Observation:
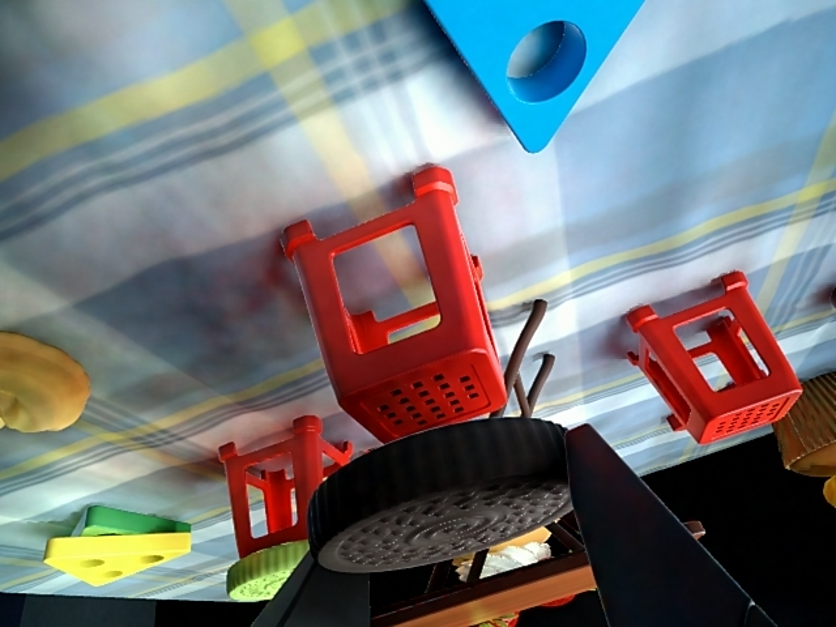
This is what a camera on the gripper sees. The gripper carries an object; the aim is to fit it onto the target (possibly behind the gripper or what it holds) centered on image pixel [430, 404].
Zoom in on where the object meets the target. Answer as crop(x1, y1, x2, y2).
crop(230, 240, 610, 620)
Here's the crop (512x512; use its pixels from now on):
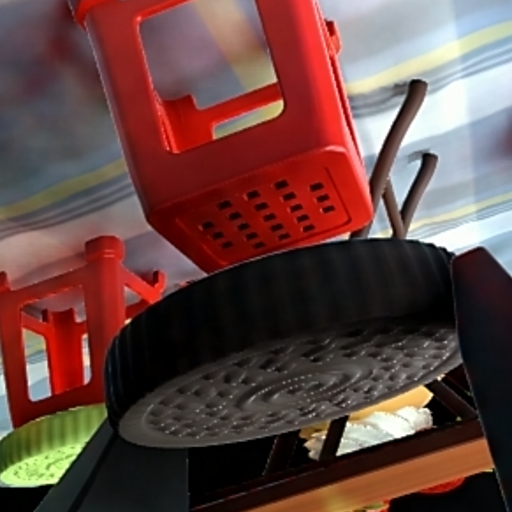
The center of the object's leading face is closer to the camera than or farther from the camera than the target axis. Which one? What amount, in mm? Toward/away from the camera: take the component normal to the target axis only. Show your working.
Leading end at (287, 321), target at (269, 221)
Gap along the axis ≈ 15.2 mm
Pushed straight on, it lands at (259, 213)
Its miss has a component of 9.7 px closer to the camera
Scale that way ≈ 3.12 px/mm
Offset = 9.7 / 3.12 = 3.1 mm
Answer: closer, 3.1 mm
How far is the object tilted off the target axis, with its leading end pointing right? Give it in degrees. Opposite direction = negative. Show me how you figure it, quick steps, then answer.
Leading end at (287, 321)
10 mm back along its center line: (309, 405)
If it were straight, that would be at (309, 405)
The difference has a component of 0.3 px left
At about 8.63 px/mm, that's 0.3 / 8.63 = 0.0 mm
Its rear end leans asin(0.0 / 10) = 0° that way
Answer: 0
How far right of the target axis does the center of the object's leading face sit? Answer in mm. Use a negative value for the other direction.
-1.1
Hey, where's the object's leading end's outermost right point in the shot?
(464, 273)
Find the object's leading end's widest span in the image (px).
371 px
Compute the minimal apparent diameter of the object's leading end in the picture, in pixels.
123 px
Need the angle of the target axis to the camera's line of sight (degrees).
65°
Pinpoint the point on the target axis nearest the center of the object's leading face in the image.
(297, 326)
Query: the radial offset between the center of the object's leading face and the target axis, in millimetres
3.3 mm
